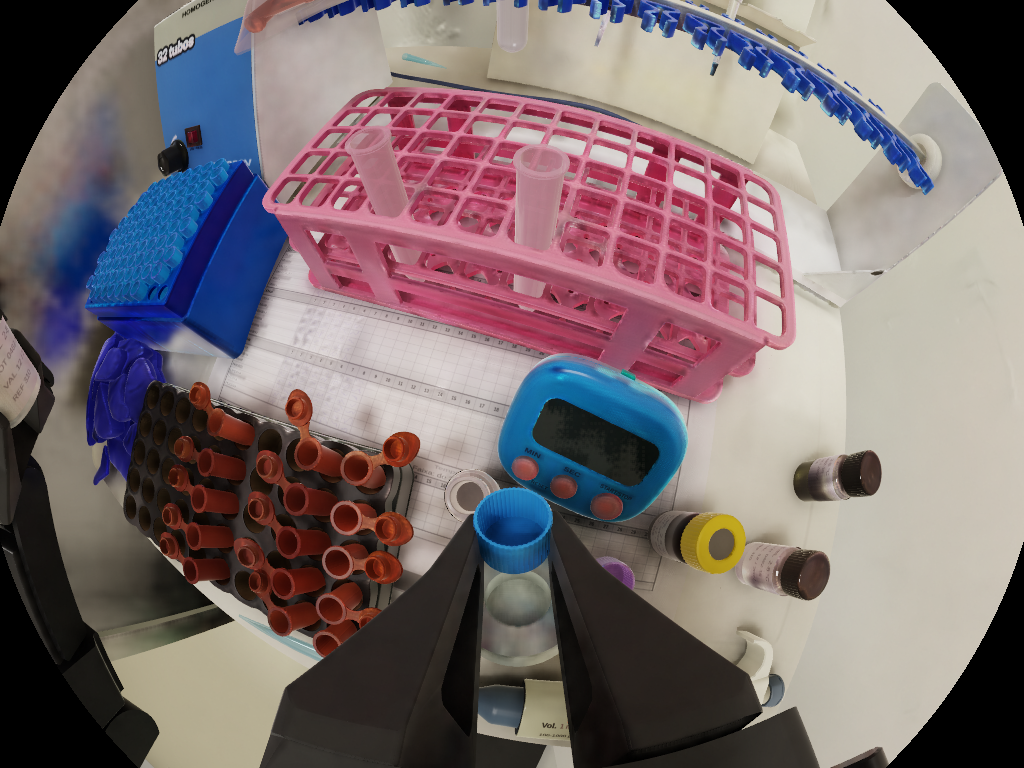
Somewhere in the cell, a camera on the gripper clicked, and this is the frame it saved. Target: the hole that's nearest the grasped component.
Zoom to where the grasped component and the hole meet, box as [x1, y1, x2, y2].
[390, 460, 600, 670]
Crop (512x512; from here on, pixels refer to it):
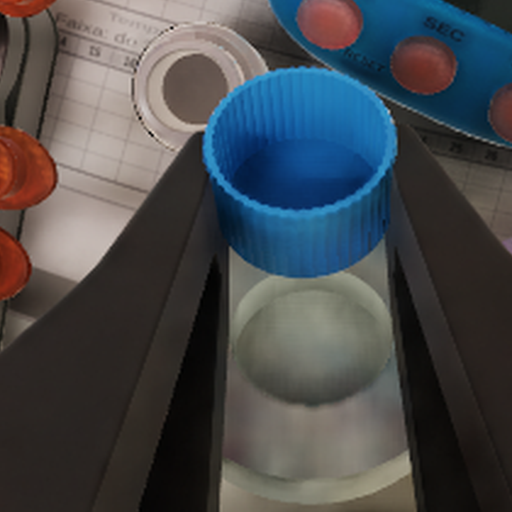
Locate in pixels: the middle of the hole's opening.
(311, 333)
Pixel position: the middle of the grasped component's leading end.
(304, 206)
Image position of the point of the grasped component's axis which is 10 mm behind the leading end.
(301, 159)
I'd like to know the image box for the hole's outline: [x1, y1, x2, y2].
[229, 266, 393, 406]
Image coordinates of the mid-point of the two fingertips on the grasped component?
(303, 163)
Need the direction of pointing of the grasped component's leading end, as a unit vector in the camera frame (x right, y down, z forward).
[0.04, 0.84, 0.53]
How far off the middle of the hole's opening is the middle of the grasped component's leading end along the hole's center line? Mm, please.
33.2 mm
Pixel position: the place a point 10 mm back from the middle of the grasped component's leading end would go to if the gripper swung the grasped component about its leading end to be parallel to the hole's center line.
(302, 159)
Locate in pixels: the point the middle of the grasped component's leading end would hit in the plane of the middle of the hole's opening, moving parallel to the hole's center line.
(309, 323)
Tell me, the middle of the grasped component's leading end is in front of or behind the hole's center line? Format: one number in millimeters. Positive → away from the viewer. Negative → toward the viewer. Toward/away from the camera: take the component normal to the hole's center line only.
1.7
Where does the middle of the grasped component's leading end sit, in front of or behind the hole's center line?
behind
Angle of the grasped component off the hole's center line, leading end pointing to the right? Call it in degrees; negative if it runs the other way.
1
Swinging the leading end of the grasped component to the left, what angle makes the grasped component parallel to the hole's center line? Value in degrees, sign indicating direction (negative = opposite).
1
